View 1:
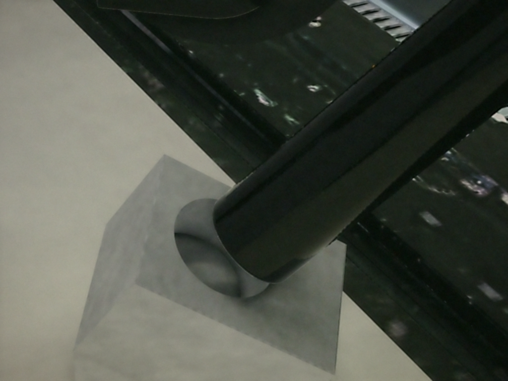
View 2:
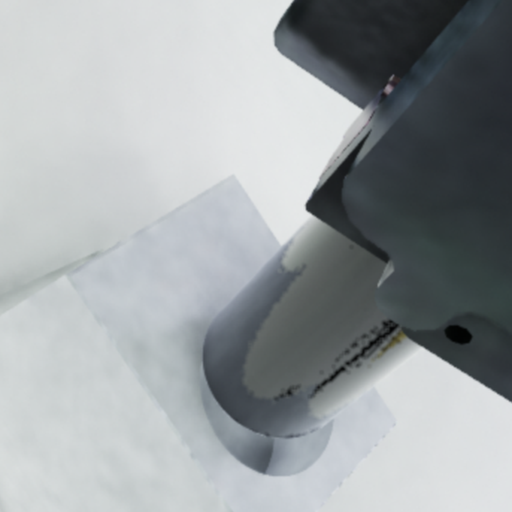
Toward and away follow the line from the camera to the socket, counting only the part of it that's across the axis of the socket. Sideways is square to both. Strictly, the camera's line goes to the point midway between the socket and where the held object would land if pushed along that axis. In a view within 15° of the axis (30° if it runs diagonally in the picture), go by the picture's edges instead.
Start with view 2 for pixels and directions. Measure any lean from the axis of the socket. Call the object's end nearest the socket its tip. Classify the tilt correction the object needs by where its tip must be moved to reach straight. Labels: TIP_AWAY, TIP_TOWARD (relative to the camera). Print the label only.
TIP_TOWARD

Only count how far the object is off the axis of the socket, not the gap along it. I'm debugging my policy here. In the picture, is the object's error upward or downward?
Upward

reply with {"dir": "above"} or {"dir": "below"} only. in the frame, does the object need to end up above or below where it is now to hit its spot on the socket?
{"dir": "below"}

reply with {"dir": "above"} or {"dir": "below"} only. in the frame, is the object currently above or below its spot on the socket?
{"dir": "above"}

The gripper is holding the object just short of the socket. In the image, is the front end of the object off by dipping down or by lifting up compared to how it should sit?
down

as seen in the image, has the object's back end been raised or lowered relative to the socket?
it's been raised.

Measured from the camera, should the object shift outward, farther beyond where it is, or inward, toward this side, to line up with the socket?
Outward
